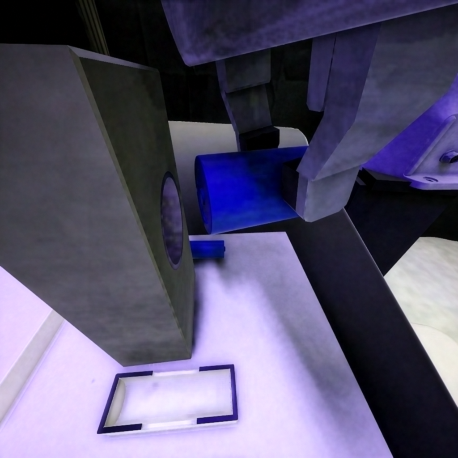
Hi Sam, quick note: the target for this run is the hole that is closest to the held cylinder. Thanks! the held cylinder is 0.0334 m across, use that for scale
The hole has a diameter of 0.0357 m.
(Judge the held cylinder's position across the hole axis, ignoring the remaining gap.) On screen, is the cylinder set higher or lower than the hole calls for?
higher

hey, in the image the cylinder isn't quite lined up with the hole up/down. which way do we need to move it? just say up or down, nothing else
down

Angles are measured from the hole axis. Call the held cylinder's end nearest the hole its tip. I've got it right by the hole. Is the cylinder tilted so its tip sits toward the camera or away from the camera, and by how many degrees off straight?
Tip toward the camera, 10.9°

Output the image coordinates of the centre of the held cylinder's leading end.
(201, 197)

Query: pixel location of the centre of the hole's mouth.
(174, 221)

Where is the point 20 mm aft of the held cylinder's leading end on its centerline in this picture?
(244, 191)

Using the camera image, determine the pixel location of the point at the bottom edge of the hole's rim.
(178, 263)

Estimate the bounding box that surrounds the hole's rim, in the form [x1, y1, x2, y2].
[162, 177, 182, 264]

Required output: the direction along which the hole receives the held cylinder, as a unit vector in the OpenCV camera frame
[-0.99, 0.06, -0.08]

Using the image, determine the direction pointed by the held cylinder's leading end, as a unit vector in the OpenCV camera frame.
[-0.95, 0.19, -0.25]

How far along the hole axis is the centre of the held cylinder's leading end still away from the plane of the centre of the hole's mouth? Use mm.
11.6 mm

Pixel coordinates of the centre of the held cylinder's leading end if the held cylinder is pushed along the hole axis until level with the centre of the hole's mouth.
(173, 198)
